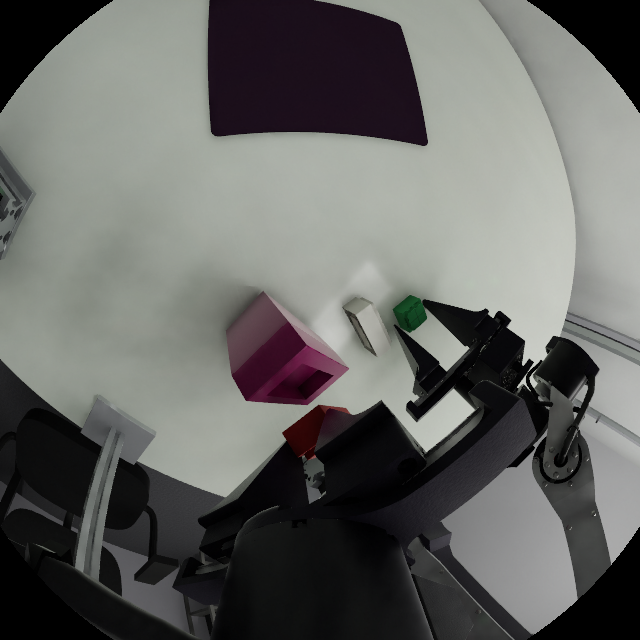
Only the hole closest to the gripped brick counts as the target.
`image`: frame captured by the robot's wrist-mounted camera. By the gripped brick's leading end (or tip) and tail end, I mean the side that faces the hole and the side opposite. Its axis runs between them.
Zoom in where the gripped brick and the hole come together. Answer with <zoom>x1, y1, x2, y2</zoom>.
<zoom>220, 330, 370, 480</zoom>
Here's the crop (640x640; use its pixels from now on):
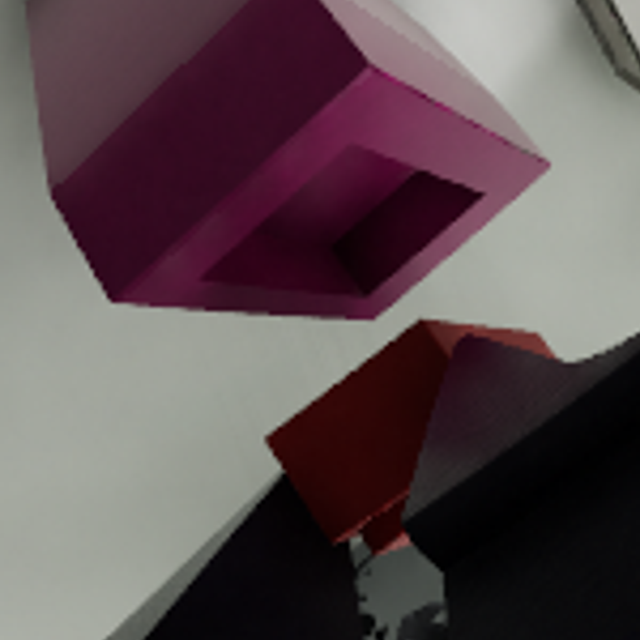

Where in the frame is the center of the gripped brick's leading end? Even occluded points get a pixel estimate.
(418, 380)

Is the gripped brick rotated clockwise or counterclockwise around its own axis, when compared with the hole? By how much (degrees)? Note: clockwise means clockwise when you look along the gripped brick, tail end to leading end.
Clockwise, 1°

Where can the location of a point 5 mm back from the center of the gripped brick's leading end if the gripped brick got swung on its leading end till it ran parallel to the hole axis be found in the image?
(435, 403)

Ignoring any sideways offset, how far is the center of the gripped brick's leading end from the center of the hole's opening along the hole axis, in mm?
27.8 mm

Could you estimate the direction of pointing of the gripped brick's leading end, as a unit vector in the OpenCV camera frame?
[-0.55, -0.67, 0.49]

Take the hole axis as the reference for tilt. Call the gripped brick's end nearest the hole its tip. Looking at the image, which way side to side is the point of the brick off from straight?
Right

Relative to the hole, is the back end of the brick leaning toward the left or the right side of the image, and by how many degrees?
Toward the left side, 2 degrees

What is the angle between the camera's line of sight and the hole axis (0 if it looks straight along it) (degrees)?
71°

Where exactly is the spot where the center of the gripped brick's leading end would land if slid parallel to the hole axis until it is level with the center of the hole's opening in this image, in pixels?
(329, 258)

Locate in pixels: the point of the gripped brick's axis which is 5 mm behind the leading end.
(434, 403)

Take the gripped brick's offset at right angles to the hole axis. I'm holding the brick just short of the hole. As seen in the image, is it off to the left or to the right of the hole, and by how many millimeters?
To the left, 7.1 mm

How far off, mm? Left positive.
7.1 mm

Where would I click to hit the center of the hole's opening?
(359, 233)

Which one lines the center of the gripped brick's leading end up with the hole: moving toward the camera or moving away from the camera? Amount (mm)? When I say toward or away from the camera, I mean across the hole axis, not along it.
Unclear from this view: somewhere between 3.0 mm toward and 7.0 mm away. I'd look again from closer, or from another side.
